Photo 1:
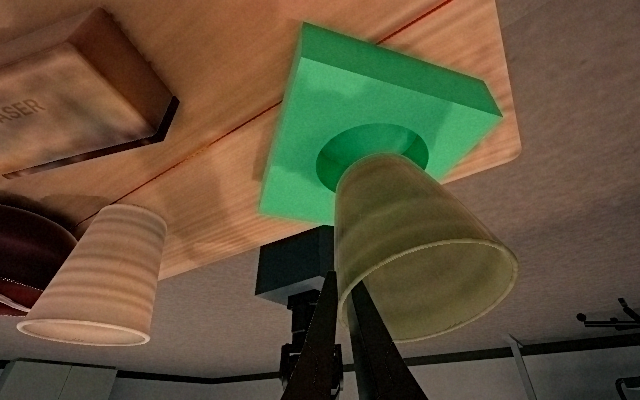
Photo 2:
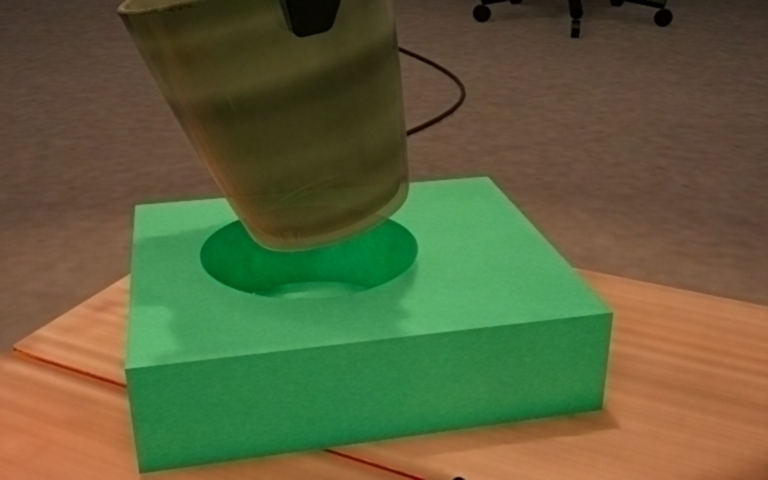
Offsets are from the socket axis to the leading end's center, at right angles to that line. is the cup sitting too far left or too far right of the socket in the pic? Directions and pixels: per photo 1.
too far right
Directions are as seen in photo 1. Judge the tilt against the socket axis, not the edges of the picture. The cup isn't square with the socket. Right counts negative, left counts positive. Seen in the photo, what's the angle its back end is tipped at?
-10°
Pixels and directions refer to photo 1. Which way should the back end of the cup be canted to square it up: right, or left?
It should be canted left.
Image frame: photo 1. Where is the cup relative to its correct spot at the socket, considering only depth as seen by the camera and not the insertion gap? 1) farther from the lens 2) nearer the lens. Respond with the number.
1
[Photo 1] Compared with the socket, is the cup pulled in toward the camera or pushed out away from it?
Pushed out
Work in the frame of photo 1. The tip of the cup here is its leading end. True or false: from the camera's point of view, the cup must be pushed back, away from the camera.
False
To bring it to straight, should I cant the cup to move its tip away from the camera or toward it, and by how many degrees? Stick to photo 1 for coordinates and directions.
Tip toward the camera, 12°
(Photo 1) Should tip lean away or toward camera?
toward
